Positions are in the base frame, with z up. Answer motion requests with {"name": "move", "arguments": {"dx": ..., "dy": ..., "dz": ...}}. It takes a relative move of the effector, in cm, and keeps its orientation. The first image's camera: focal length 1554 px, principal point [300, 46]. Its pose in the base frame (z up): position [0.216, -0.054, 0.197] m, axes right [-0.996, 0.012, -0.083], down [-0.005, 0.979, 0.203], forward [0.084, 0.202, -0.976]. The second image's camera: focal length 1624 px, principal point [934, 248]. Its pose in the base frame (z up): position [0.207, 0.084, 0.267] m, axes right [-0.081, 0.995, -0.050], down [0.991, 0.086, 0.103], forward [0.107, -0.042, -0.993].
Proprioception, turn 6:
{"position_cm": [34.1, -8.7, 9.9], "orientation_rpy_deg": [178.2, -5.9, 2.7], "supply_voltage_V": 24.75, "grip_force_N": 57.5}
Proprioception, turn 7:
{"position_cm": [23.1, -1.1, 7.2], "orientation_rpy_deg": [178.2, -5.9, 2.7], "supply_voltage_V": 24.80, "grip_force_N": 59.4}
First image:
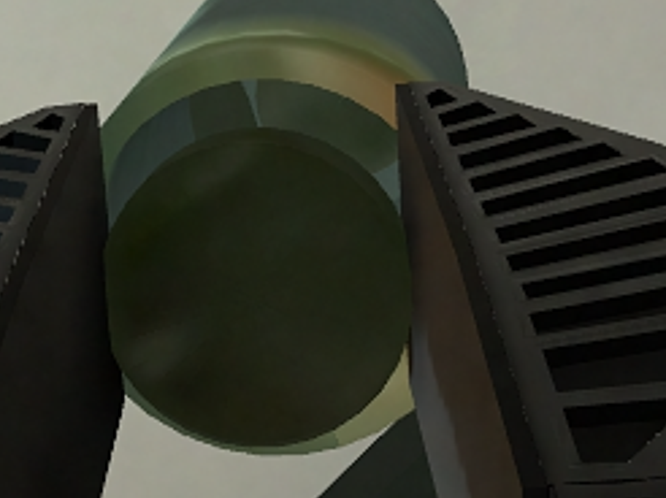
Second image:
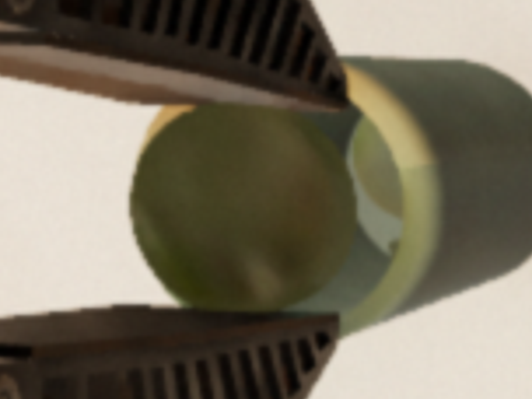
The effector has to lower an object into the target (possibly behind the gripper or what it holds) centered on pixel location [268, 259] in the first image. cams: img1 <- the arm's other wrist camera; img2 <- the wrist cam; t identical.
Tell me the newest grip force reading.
59.4 N
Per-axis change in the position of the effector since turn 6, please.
[-11.0, 7.6, -2.7]
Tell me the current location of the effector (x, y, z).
[23.1, -1.1, 7.2]
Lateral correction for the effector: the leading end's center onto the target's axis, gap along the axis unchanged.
{"name": "move", "arguments": {"dx": 0.0, "dy": 0.0, "dz": 0.0}}
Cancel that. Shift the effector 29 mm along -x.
{"name": "move", "arguments": {"dx": -2.9, "dy": 0.0, "dz": 0.0}}
